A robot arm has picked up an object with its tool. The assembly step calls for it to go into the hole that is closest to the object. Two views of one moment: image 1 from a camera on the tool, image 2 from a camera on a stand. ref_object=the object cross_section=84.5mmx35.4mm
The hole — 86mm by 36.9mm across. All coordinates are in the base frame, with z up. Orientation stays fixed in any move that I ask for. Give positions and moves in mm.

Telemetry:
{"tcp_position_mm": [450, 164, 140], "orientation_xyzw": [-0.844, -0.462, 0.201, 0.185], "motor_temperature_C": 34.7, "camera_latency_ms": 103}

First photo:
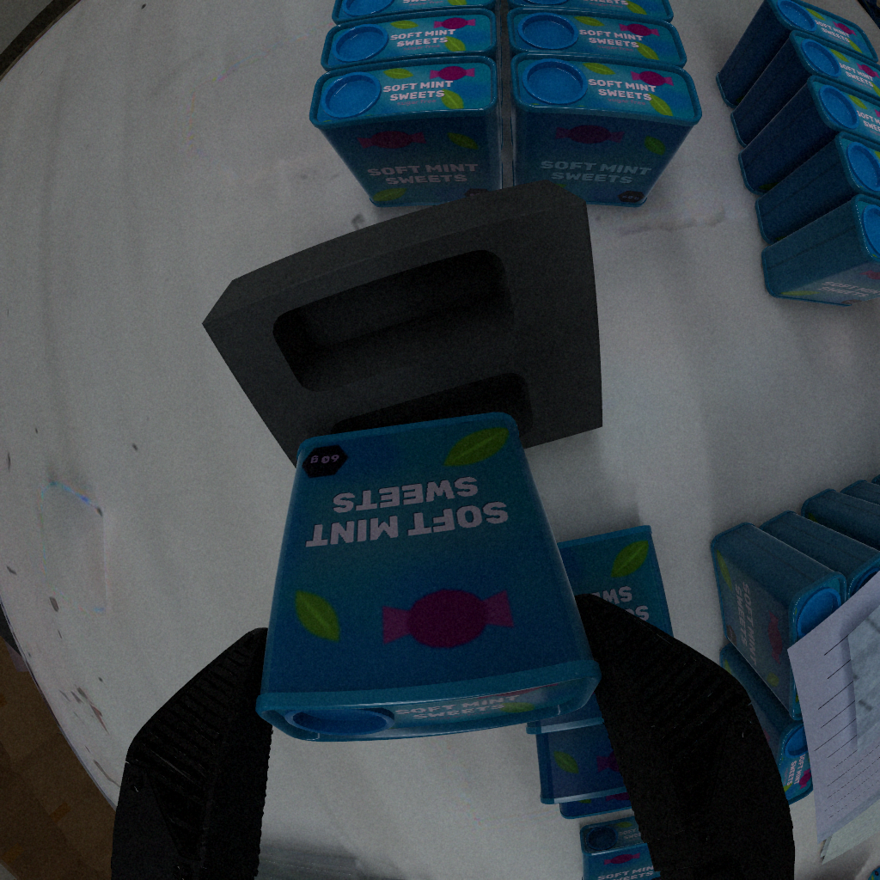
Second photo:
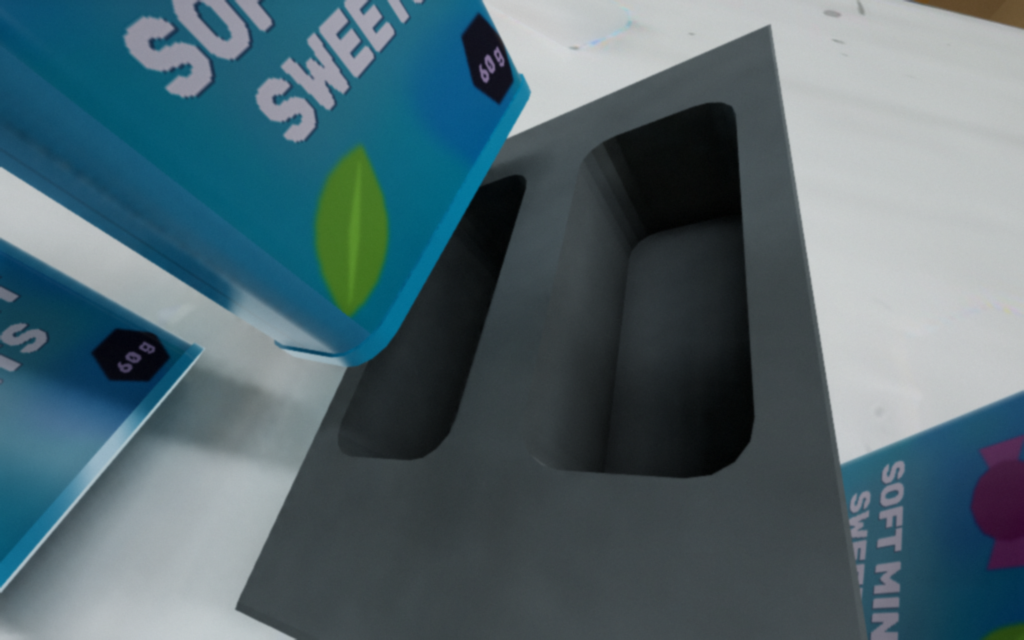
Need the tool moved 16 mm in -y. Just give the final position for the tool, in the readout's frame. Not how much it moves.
[450, 148, 140]
